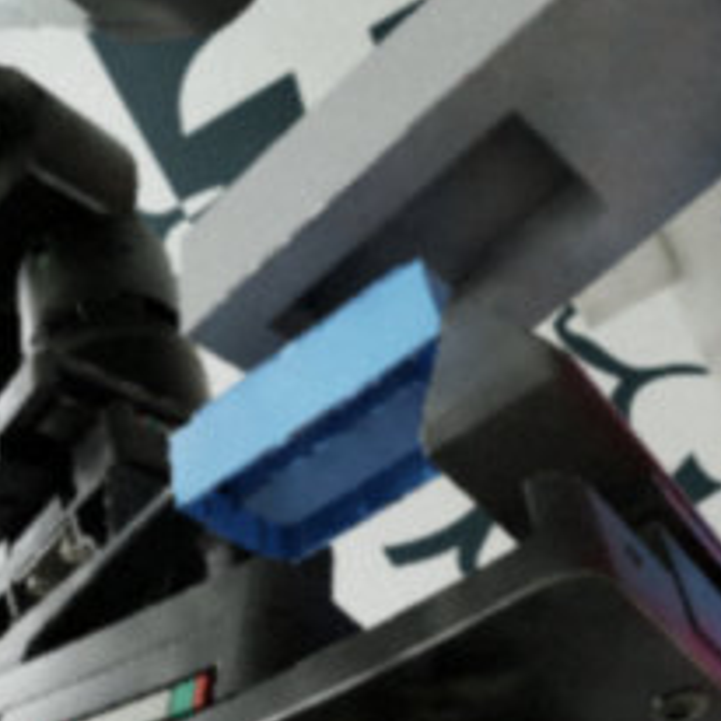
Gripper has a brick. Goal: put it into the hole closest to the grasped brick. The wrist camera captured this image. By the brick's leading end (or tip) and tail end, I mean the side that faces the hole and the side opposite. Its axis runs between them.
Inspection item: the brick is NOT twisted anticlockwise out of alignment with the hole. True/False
True
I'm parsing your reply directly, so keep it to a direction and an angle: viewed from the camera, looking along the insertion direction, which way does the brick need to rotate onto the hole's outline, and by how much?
counterclockwise 6°
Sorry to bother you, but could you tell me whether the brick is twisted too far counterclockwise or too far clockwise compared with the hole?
Clockwise
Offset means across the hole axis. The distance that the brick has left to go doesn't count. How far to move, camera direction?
14.4 mm toward the camera.
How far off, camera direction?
14.4 mm too far from the camera.
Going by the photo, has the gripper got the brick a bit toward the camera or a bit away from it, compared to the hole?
A bit away from the camera, 14.4 mm.
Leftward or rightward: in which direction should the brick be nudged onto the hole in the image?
Rightward
